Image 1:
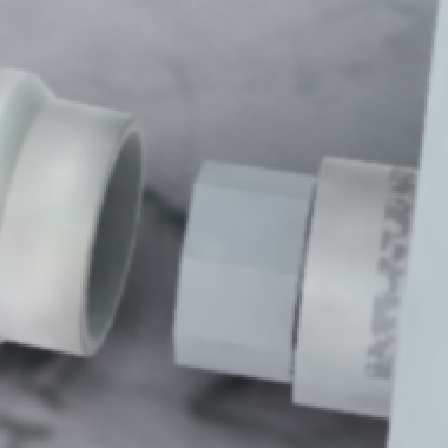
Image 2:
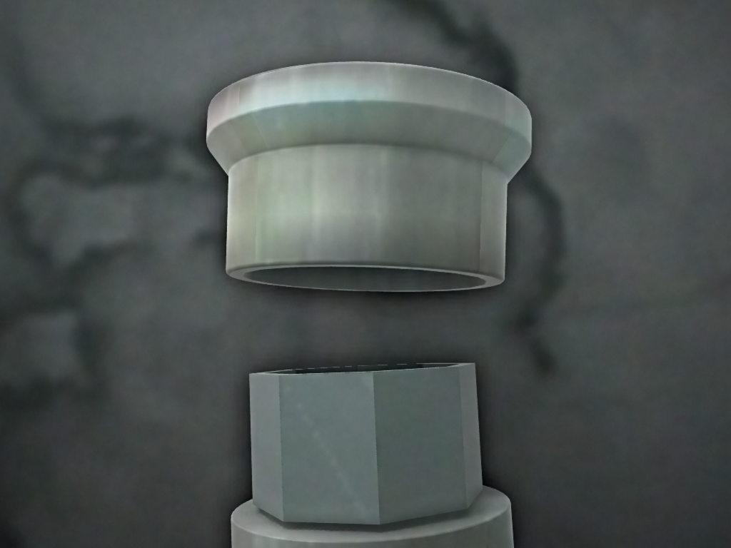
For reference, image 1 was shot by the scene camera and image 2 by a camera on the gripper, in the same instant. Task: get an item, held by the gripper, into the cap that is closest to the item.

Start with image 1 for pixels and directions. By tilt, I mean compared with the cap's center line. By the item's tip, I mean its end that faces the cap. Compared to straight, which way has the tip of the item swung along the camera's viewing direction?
Toward the camera
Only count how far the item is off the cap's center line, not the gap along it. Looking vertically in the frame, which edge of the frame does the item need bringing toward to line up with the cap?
The top edge
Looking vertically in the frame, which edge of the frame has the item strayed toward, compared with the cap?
The bottom edge
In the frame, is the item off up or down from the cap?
down
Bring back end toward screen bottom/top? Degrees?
Toward screen bottom, 4°
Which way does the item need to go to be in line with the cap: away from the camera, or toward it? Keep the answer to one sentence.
It needs to go toward the camera.
